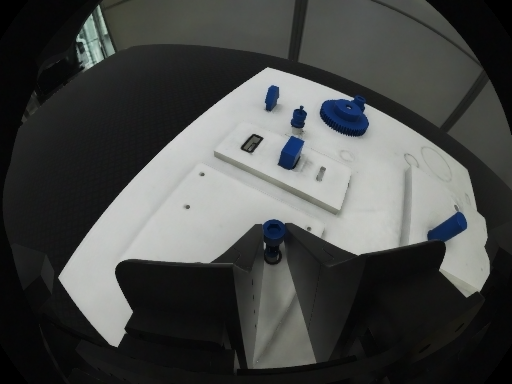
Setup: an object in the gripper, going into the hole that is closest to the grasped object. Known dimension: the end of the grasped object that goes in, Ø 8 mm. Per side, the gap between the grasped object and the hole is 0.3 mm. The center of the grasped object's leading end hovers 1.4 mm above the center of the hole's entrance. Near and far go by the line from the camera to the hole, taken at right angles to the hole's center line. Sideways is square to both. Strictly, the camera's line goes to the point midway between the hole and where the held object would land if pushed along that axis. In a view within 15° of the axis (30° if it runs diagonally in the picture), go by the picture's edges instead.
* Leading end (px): (272,252)
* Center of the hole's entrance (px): (272,255)
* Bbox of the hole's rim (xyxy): [265, 248, 279, 262]
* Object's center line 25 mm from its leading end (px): (273,231)
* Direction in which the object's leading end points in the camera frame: [0.03, 0.68, 0.73]
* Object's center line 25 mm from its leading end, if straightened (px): (278,239)
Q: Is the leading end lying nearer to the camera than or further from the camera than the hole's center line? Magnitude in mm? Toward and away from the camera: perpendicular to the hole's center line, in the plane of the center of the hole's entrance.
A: Further, 1.3 mm
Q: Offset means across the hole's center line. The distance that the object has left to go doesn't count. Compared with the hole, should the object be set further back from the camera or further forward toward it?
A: Further forward
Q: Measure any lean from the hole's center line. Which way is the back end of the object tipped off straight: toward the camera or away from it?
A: The back end is tipped away from the camera.
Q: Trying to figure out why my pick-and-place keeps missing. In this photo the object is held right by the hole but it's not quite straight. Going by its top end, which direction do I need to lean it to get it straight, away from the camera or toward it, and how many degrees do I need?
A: Toward the camera, 7°
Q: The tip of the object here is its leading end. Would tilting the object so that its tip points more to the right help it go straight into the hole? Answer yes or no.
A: no
